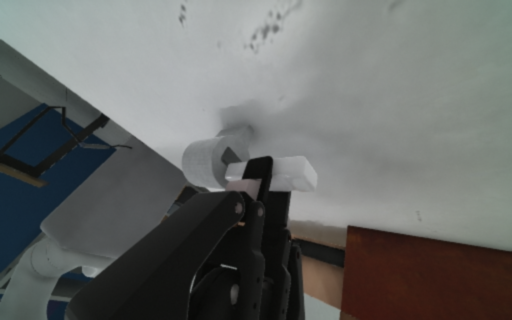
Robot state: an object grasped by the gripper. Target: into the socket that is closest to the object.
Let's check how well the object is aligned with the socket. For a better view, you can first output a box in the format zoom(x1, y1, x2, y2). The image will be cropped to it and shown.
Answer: zoom(200, 100, 340, 240)
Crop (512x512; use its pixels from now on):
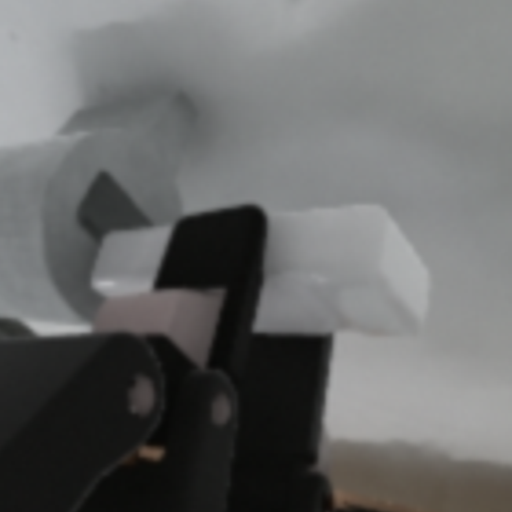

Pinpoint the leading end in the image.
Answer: (131, 282)

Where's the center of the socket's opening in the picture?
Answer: (123, 229)

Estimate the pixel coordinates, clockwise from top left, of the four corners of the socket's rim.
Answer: (102, 165), (166, 239), (142, 288), (71, 216)

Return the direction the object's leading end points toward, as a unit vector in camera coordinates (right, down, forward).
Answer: [-0.81, 0.09, 0.59]

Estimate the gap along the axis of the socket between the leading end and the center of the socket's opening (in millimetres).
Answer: 3 mm

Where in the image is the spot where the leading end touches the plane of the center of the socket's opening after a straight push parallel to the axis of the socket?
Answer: (122, 282)

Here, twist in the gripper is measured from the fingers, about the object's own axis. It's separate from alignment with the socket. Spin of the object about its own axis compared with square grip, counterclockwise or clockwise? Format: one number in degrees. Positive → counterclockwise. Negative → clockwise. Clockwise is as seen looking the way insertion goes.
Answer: 9

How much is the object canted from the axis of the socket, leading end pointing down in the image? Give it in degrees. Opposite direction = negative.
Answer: 4

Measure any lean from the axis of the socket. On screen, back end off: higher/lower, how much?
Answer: Higher, 4°

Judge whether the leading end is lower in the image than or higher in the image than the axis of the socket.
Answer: lower

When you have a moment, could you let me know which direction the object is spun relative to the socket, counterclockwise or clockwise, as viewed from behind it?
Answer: Counterclockwise

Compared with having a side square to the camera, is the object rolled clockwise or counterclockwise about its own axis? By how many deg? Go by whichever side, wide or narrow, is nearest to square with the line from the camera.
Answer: clockwise, 26°

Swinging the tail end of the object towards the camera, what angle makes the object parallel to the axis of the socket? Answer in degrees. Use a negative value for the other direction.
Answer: 1

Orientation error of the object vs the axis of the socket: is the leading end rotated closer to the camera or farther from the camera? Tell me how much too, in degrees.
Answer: closer, 1°

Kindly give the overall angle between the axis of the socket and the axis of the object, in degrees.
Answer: 4°
